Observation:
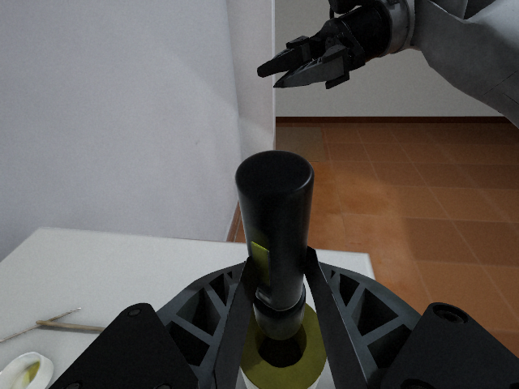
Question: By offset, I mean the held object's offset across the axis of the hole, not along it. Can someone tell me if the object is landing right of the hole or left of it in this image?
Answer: It's landing left of it.
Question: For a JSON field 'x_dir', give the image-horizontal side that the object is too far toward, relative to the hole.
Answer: left
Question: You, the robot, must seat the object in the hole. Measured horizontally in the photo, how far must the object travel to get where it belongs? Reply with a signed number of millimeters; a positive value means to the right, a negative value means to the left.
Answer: +1 mm
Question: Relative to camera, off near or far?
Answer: Far
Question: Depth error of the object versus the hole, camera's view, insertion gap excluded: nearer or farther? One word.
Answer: farther
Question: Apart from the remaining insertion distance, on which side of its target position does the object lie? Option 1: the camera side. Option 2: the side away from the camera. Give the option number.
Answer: 2
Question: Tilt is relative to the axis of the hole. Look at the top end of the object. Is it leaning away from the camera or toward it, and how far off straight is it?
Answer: Toward the camera, 2.8 degrees
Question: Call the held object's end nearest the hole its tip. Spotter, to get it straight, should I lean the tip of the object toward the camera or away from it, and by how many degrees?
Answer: Toward the camera, 2.8°
